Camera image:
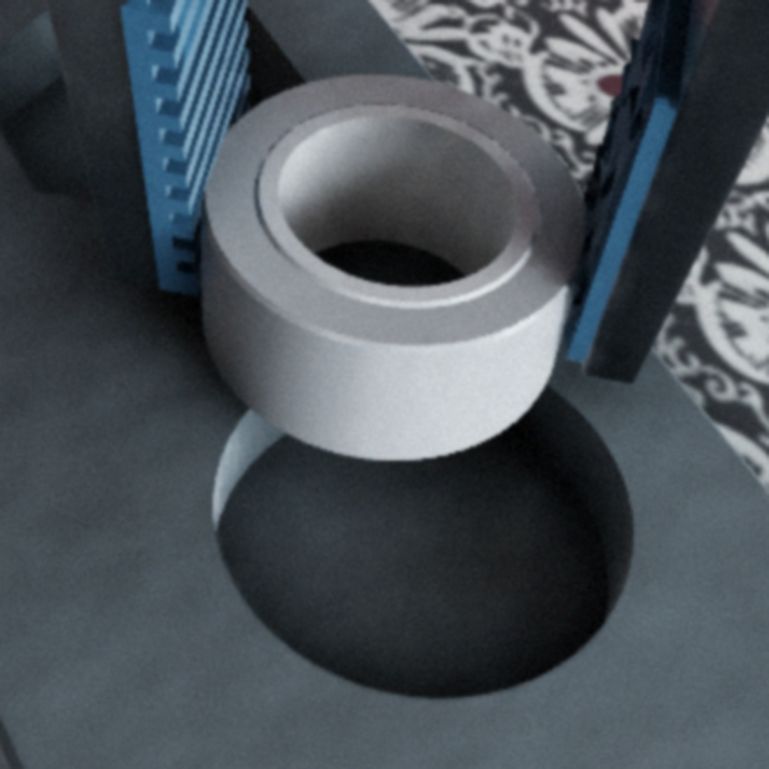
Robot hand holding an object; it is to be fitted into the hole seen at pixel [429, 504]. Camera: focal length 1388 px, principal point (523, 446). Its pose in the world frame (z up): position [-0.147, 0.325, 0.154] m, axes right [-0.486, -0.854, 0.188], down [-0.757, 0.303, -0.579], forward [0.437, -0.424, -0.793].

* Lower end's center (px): (383, 319)
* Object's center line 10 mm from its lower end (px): (391, 257)
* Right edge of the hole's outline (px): (633, 544)
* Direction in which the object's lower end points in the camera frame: [-0.17, 0.58, 0.79]
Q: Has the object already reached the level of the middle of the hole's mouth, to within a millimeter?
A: Yes
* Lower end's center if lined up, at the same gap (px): (429, 502)
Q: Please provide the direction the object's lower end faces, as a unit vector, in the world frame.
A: [-0.01, -0.01, -1.00]
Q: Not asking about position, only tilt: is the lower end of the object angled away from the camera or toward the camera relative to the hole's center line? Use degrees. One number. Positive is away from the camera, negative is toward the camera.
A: 0
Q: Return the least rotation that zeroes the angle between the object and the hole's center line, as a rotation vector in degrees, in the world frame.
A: [1, -1, 0]
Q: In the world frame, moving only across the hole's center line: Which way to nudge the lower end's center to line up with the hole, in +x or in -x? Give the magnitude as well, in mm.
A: 23.9 mm -x
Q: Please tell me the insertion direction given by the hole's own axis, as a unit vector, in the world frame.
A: [0.00, 0.00, -1.00]
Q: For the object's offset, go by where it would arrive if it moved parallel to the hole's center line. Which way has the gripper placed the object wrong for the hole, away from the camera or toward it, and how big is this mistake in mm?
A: Away from the camera, 23.2 mm.
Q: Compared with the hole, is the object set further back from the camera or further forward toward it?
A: Further back
